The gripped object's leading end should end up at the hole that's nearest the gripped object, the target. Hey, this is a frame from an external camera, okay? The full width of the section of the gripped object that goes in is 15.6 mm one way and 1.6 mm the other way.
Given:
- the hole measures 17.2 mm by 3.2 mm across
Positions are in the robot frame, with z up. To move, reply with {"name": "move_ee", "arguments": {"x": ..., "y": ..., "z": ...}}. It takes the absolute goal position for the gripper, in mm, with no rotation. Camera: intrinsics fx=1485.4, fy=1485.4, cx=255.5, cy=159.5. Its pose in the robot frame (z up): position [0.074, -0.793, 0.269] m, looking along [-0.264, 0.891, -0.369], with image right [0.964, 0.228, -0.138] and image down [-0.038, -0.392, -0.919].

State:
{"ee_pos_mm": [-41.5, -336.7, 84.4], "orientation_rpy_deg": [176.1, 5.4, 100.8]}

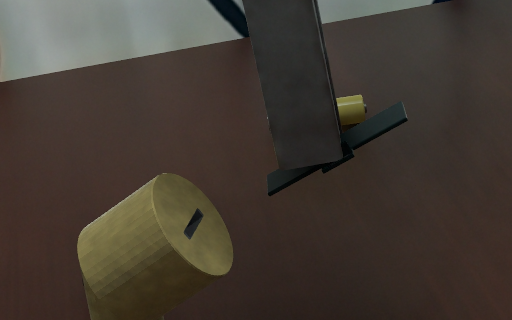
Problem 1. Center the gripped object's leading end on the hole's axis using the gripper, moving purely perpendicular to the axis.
{"name": "move_ee", "arguments": {"x": -43.9, "y": -341.0, "z": 88.3}}
